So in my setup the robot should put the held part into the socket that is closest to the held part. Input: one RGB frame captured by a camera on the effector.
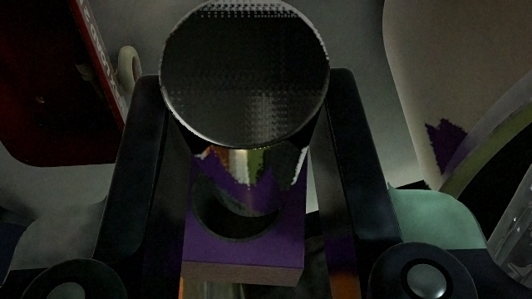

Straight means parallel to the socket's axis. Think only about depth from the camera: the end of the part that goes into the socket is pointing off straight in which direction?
Away from the camera
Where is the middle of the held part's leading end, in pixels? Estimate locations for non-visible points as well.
x=252, y=173
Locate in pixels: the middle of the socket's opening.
x=238, y=195
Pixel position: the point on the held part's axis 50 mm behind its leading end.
x=248, y=123
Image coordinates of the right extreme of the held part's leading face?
x=295, y=166
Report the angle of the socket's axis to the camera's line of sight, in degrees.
17.3 degrees
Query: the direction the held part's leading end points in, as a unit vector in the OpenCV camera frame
[-0.01, 0.27, 0.96]
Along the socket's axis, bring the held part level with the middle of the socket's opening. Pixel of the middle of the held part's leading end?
x=254, y=192
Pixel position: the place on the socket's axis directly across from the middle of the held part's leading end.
x=234, y=176
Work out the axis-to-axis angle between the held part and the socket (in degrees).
6.7 degrees
